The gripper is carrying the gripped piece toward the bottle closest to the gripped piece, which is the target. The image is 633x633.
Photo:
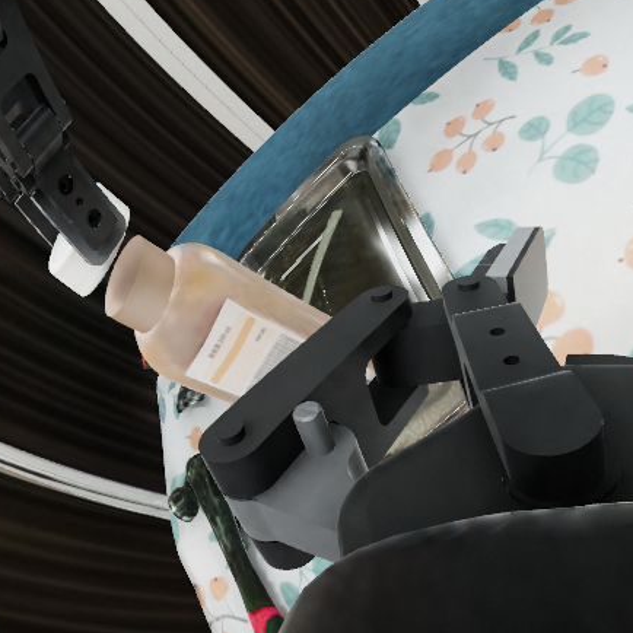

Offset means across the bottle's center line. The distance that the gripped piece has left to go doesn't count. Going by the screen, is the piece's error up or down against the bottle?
The error is up on the screen.

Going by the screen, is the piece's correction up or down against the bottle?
The correction is down on the screen.

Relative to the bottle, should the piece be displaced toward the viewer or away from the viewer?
Away from the viewer

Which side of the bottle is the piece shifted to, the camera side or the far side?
The camera side, 4.7 mm.

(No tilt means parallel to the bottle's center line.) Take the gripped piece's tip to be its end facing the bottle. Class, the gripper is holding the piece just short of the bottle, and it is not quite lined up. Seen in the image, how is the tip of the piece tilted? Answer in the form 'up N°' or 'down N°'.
down 5°

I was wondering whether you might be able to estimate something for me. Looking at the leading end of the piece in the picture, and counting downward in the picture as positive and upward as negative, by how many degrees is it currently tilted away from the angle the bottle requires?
+5°

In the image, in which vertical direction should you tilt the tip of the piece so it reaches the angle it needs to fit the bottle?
Up
